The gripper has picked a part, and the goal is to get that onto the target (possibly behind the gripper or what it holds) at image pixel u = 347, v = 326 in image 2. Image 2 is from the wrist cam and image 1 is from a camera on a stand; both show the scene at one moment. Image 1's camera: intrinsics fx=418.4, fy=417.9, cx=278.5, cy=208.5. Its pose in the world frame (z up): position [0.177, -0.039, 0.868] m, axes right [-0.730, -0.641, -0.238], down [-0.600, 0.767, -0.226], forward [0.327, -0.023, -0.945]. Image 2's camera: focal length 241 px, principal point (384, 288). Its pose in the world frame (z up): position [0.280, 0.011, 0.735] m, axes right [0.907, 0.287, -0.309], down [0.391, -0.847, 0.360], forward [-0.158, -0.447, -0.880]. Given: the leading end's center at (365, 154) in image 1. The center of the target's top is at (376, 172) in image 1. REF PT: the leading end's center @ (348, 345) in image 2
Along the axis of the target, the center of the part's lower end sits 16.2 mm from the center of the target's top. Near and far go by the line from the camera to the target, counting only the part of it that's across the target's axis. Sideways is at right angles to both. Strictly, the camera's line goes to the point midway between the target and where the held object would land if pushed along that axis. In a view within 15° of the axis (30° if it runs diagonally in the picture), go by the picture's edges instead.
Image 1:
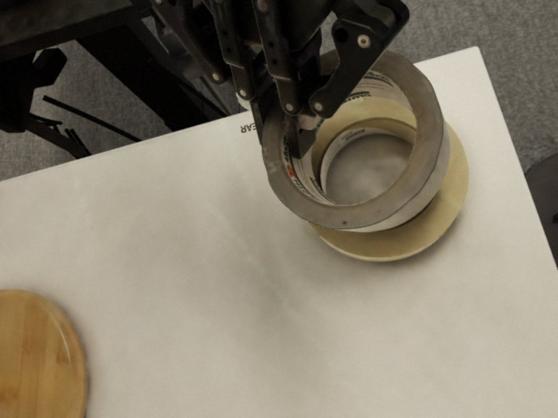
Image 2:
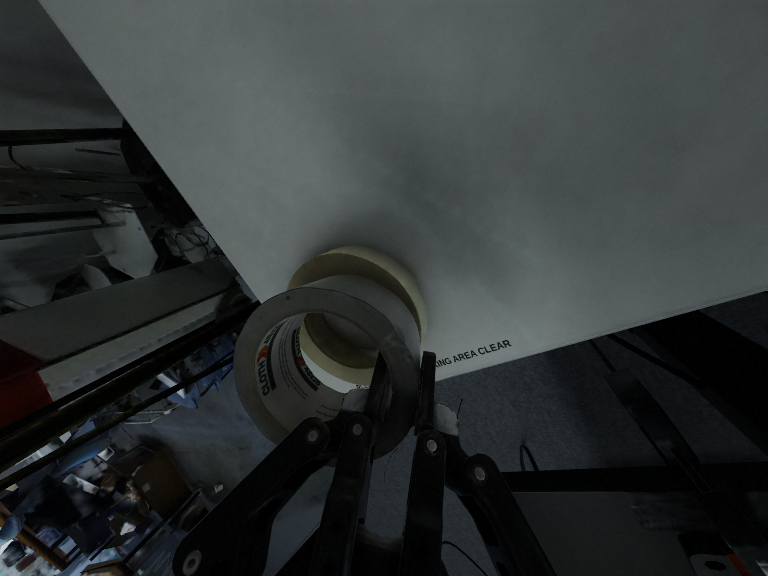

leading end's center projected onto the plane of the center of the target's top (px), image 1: (366, 162)
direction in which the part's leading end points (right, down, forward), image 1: [0.44, 0.08, 0.90]
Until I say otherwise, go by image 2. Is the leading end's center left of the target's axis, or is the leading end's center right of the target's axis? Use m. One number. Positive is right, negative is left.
+0.010
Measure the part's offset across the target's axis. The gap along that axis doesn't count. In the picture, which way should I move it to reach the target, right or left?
left
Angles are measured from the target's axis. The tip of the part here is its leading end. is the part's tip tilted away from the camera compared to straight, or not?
yes
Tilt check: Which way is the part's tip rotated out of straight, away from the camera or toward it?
The tip is rotated 14.6° away from the camera.
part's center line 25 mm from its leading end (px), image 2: (336, 361)
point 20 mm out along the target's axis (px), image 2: (334, 340)
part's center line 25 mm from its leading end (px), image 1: (355, 146)
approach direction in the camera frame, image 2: [0.31, -0.36, 0.88]
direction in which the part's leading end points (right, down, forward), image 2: [0.16, -0.17, 0.97]
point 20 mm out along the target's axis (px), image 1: (376, 162)
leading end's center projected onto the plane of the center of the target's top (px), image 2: (358, 333)
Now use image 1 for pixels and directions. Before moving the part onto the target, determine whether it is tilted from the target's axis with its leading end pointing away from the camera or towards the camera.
away
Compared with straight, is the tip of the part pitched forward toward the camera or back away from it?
The tip is pitched back away from the camera.
